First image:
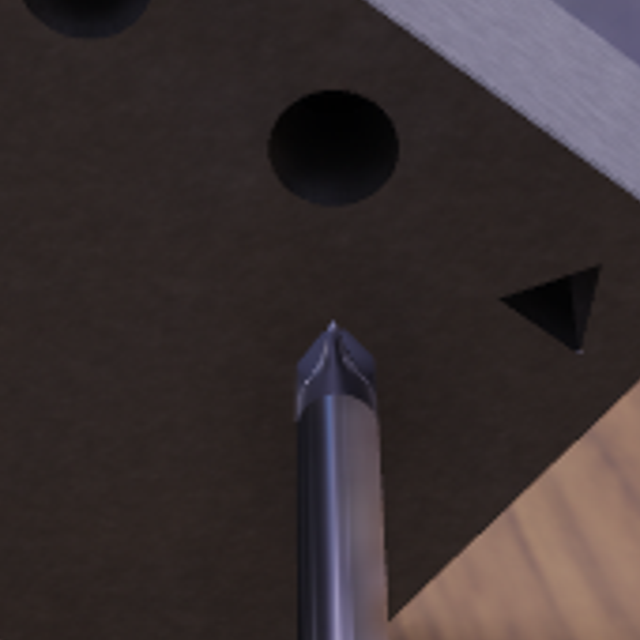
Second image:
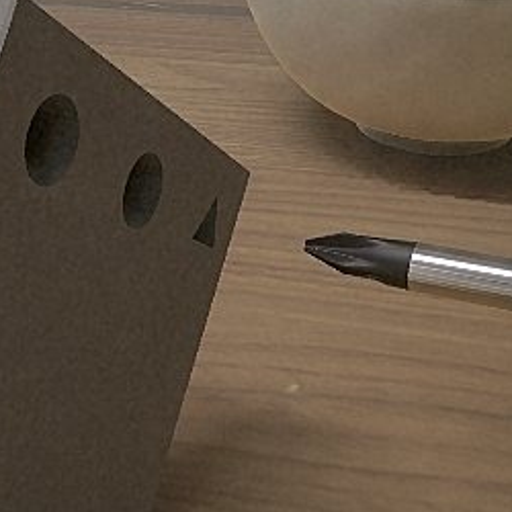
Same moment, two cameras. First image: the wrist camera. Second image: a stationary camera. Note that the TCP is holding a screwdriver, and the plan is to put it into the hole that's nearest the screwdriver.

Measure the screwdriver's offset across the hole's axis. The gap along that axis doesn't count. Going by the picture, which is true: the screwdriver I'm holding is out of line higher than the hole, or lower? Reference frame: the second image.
lower
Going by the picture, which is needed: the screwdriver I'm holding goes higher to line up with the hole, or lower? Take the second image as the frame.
higher
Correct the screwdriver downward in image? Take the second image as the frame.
No
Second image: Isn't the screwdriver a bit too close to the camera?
No
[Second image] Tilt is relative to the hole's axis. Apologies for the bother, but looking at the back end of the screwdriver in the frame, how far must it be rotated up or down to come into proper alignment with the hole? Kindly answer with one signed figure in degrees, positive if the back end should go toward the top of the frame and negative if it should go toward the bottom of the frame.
-3°
